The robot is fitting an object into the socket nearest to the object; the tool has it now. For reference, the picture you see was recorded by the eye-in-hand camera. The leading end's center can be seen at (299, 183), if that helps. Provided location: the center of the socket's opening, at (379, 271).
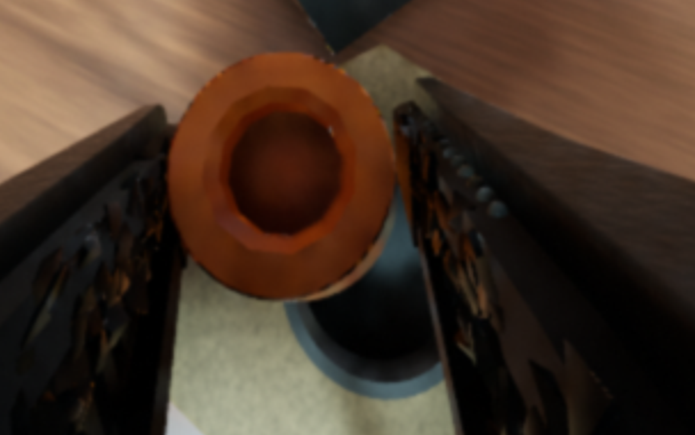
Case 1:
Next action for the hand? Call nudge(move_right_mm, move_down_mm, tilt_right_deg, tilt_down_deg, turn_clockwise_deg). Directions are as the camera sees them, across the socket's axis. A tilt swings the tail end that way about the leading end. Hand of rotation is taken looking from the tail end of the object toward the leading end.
nudge(12.2, 12.8, -1, 1, 0)
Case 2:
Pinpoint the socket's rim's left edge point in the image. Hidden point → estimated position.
(291, 270)
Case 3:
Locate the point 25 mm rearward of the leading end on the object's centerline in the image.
(282, 166)
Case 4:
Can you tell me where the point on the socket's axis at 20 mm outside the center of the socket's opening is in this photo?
(384, 282)
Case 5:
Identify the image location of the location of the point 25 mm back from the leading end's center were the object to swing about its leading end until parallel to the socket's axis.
(279, 170)
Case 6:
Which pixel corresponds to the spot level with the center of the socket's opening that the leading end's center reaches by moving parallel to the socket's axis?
(309, 190)
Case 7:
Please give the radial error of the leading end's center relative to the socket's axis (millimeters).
18 mm
